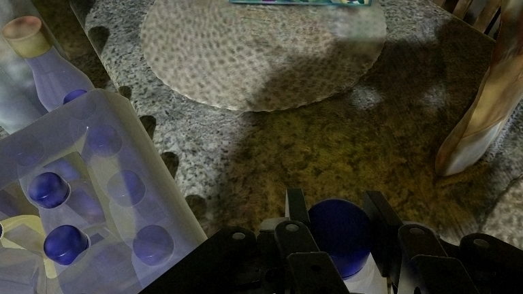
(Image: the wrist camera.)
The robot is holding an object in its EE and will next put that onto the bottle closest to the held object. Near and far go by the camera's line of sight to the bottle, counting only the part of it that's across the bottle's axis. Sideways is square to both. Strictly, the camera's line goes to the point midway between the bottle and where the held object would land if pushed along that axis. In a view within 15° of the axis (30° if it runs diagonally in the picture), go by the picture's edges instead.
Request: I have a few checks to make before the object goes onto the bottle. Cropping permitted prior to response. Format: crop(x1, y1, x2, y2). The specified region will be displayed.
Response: crop(270, 124, 440, 294)
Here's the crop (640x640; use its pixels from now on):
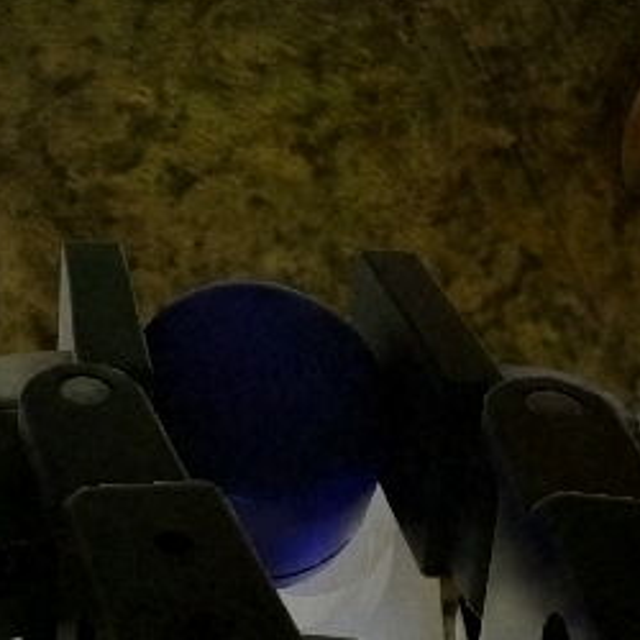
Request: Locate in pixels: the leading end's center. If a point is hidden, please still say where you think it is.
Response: (236, 465)
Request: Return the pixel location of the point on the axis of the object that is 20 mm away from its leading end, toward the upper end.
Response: (261, 384)
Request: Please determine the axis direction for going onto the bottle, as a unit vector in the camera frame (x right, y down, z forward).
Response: [0.05, 0.57, 0.82]
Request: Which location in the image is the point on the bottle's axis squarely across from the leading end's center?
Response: (298, 472)
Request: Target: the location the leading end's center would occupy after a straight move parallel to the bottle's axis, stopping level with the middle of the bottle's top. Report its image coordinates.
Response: (231, 479)
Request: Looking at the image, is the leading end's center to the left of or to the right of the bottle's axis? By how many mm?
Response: left, 6.9 mm
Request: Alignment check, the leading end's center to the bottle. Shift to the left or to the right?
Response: right
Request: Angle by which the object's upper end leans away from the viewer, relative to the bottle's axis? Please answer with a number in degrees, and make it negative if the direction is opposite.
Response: +7.1
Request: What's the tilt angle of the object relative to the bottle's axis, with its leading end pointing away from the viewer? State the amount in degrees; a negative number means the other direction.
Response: -7.1
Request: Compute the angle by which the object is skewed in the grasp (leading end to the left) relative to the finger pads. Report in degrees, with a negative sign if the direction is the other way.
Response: -0.7
